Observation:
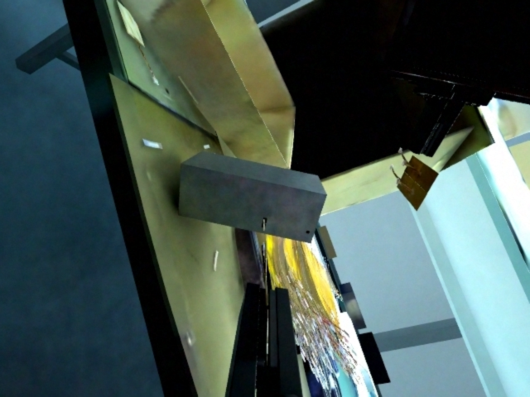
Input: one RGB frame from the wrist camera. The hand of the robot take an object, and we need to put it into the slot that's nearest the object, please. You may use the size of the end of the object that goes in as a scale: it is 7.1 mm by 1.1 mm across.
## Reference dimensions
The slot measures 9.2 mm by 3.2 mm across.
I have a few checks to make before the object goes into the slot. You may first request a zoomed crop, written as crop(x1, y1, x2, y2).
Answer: crop(210, 190, 310, 290)
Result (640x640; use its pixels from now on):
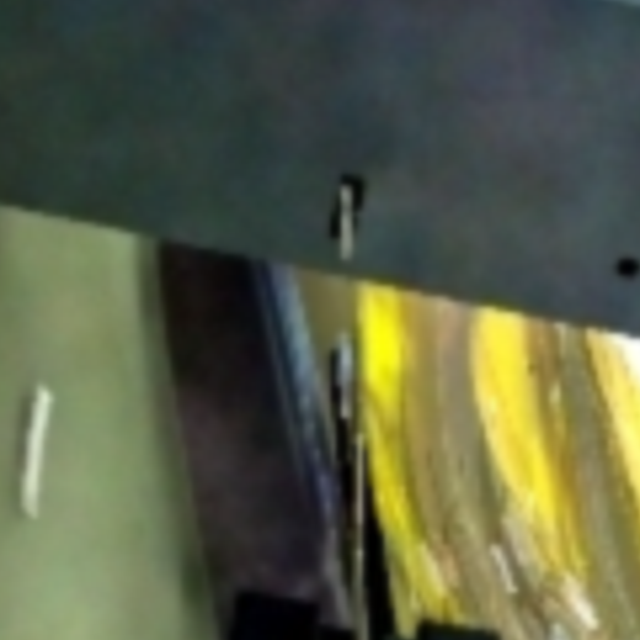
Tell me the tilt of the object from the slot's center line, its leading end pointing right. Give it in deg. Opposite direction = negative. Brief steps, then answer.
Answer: Leading end at [346, 210]
50 mm back along its center line: [351, 449]
If it were straight, that would be at [307, 451]
The difference has a component of 43.3 px right
At about 9.92 px/mm, that's 43.3 / 9.92 = 4.4 mm
Its rear end leans asin(4.4 / 50) = 5° that way, so its leading end points left
Answer: -5
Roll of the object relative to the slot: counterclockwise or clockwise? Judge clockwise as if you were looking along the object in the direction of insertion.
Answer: counterclockwise
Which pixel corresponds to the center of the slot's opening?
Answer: [347, 208]
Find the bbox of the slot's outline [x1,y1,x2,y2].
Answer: [329, 176, 366, 240]
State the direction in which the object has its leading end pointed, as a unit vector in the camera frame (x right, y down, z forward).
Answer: [-0.01, -0.38, 0.92]
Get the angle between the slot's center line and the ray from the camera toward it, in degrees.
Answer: 29
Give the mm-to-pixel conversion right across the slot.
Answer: 7.5
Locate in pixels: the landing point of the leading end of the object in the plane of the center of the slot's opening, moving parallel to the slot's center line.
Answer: [346, 206]
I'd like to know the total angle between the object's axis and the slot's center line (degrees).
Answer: 5
